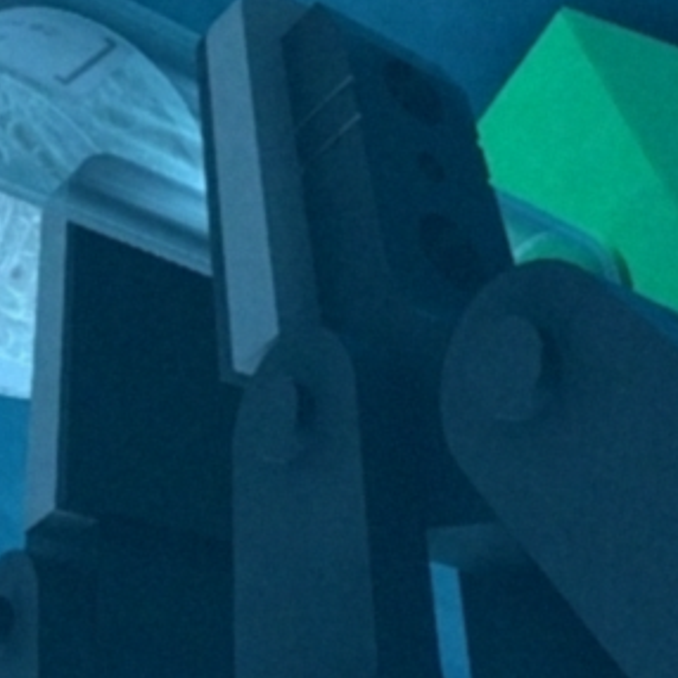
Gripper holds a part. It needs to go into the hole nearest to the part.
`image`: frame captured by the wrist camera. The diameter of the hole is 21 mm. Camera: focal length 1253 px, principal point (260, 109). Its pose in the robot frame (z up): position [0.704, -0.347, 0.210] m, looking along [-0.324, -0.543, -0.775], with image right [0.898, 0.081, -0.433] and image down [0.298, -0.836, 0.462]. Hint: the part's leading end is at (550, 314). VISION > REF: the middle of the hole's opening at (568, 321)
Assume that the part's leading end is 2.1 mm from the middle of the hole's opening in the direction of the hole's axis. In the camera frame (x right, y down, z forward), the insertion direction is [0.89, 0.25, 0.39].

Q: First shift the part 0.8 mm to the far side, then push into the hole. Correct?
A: Not yet. That move goes the wrong way. Tilt the part's rear end 8° toward the bottom of the picture and 7° to the far side, pivoting on its leading end. Move the part 0.8 mm to the near side. Then slide it straight in.
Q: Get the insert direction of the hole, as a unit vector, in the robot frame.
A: [0.74, -0.35, -0.57]
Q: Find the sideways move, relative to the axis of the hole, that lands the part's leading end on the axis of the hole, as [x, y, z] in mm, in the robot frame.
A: [0.6, 0.2, 0.6]
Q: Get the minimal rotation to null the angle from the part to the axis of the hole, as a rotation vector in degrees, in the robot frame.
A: [6, -1, 9]
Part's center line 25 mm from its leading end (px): (384, 239)
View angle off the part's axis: 46°
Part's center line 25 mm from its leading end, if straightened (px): (358, 269)
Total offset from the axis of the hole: 0.9 mm
